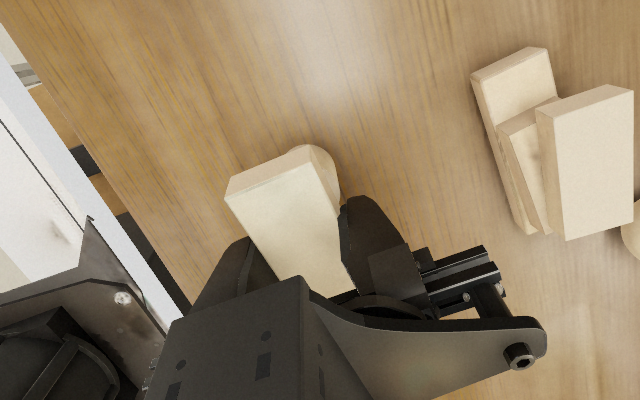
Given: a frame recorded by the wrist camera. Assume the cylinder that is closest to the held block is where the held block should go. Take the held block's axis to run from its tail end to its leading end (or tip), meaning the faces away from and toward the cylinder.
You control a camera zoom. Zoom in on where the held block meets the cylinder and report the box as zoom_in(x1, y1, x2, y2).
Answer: zoom_in(210, 70, 440, 300)
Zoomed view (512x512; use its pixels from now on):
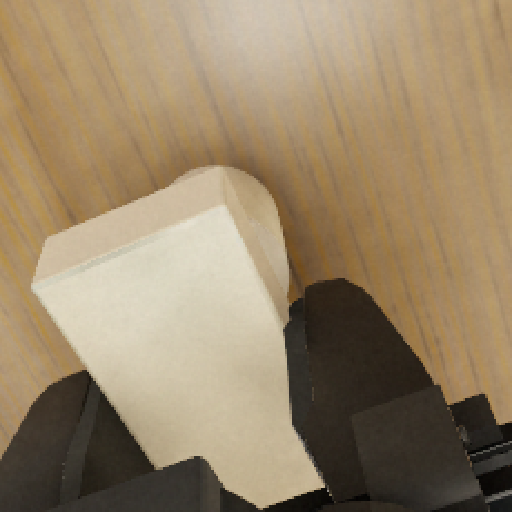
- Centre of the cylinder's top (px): (219, 280)
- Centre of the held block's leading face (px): (214, 348)
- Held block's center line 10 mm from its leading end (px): (215, 385)
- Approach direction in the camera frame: [-0.03, -0.44, 0.90]
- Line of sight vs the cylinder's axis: 25.5 degrees
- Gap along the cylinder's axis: 30 mm
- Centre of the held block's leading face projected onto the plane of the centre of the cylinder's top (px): (214, 273)
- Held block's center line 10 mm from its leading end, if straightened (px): (214, 380)
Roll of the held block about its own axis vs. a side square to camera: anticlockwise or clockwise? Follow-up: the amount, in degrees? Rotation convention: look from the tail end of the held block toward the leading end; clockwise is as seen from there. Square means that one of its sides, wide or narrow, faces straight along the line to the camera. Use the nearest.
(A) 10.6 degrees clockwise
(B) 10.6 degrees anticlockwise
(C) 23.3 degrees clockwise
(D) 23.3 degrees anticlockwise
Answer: D
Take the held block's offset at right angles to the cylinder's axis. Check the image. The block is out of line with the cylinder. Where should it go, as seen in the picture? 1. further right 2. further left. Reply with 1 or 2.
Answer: 1
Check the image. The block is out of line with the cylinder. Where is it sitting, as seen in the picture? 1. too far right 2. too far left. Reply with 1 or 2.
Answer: 2
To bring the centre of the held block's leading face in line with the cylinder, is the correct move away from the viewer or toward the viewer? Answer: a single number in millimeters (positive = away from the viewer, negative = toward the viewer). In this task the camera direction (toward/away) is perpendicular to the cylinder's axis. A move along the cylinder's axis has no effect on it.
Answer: 2
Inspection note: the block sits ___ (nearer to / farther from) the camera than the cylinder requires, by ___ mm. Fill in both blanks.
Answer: Nearer to, 2 mm
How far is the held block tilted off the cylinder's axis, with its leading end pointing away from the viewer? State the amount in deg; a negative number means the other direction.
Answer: -5.4
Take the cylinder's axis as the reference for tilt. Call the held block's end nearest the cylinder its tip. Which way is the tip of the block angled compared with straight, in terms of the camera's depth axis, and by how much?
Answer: Toward the camera, 5.4°
